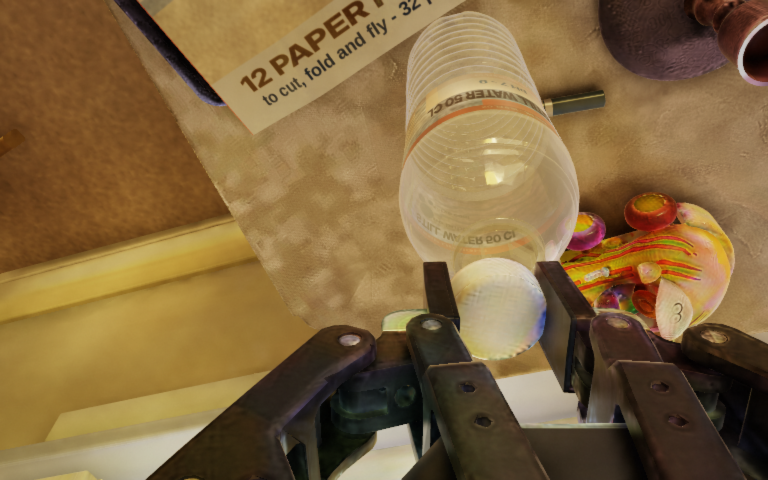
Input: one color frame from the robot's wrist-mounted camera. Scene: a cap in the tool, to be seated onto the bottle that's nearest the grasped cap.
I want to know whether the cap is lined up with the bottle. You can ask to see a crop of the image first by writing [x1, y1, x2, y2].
[400, 220, 580, 400]
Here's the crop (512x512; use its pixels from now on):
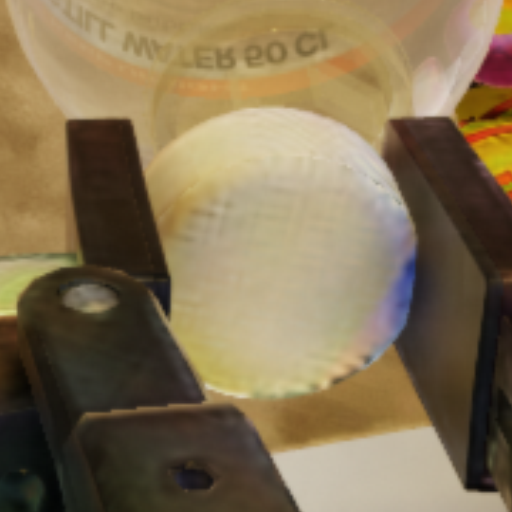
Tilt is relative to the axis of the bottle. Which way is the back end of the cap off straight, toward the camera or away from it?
Toward the camera, by 12°.
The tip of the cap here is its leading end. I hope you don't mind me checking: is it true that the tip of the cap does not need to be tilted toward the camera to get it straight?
No
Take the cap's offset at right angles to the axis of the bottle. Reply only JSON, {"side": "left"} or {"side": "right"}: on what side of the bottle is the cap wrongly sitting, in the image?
{"side": "left"}
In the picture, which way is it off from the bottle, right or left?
left
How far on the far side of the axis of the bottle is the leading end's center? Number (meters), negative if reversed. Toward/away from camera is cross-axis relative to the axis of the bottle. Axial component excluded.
0.000
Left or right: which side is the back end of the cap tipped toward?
Right
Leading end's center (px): [260, 231]
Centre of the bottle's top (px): [291, 183]
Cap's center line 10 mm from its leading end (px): [278, 282]
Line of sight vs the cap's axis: 32°
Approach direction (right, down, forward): [0.04, -0.61, 0.79]
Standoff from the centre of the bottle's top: 0.006 m
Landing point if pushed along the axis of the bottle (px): [254, 190]
